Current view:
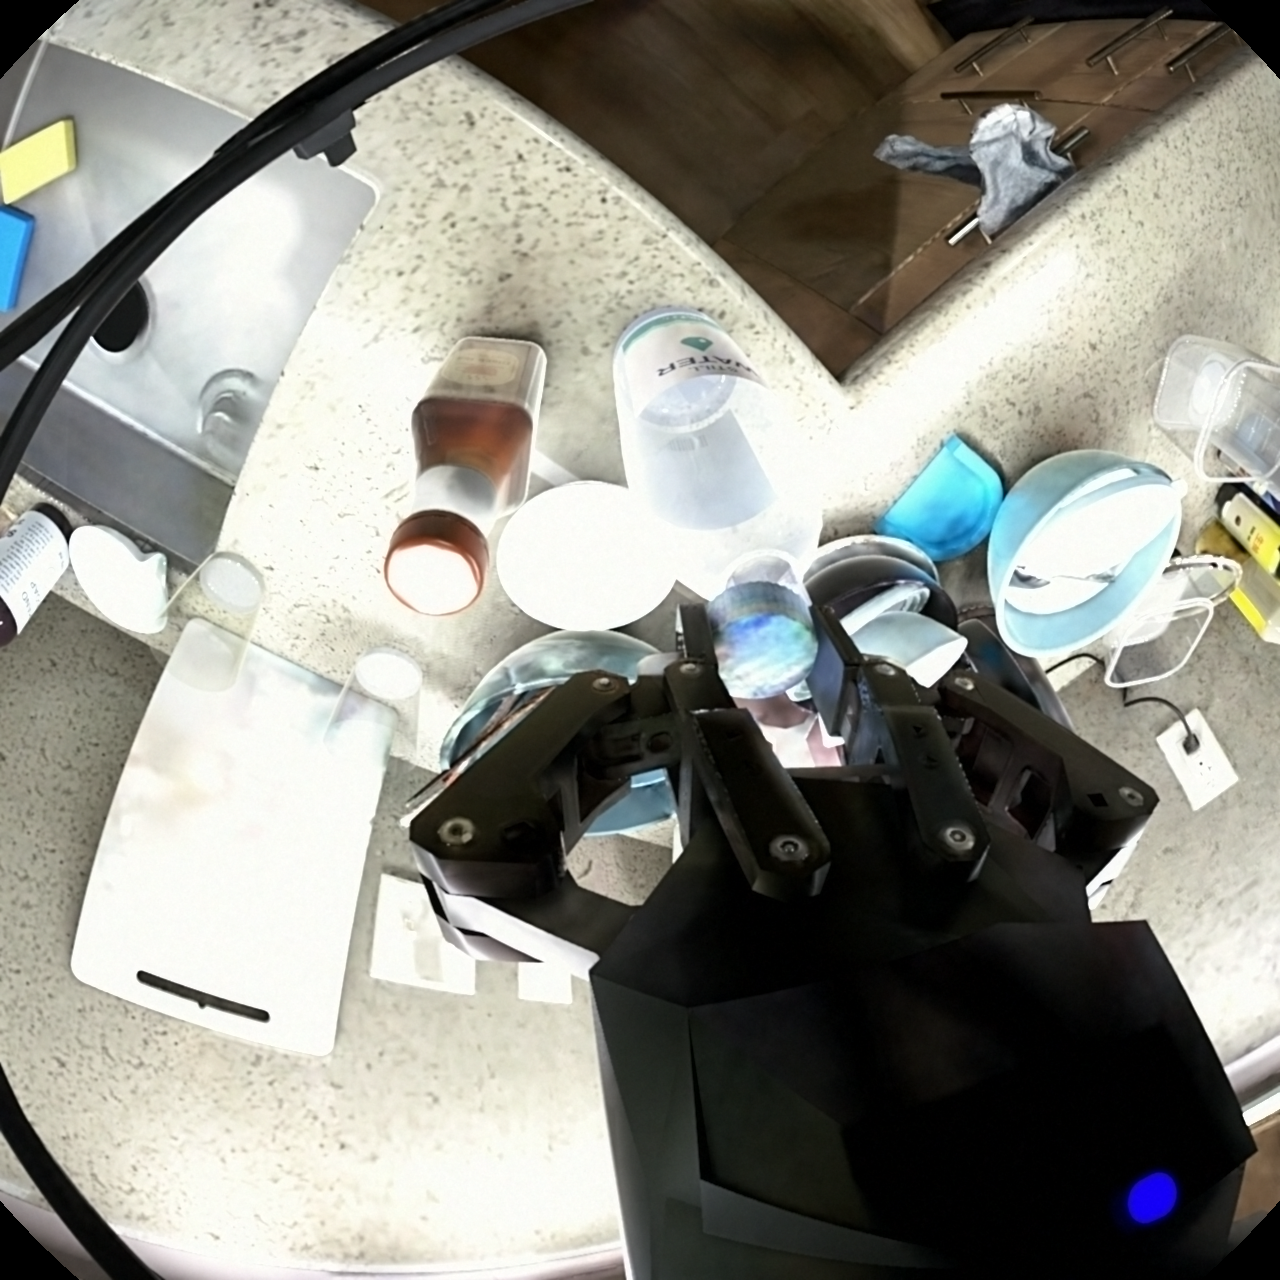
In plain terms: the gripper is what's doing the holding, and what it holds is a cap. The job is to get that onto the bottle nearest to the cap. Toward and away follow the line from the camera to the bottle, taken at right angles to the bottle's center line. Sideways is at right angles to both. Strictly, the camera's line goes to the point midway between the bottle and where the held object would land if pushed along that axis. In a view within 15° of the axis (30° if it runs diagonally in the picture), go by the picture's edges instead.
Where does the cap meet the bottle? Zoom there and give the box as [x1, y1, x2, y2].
[600, 420, 880, 700]
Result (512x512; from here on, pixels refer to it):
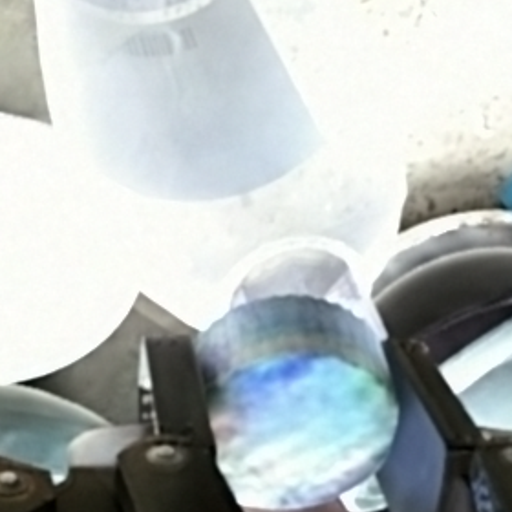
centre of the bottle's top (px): (312, 353)
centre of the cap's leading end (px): (281, 377)
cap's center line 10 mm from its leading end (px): (290, 419)
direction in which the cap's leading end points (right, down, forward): [0.01, -0.66, 0.75]
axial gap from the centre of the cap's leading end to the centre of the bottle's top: 16.7 mm
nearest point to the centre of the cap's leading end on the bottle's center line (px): (336, 420)
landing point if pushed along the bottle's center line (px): (259, 308)

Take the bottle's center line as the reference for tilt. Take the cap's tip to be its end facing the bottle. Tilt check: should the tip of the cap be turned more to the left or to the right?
left

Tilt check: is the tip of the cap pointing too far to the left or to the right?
right

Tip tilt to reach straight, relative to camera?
6° toward the camera.

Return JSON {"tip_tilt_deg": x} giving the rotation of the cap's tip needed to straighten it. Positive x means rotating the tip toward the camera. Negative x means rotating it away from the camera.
{"tip_tilt_deg": 6}

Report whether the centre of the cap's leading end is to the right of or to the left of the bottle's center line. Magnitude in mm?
left, 6.3 mm

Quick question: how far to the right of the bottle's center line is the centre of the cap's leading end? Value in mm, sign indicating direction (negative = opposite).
-6.3

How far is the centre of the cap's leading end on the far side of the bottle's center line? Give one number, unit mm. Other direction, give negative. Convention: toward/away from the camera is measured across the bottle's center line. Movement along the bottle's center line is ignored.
-14.4
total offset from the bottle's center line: 15.7 mm
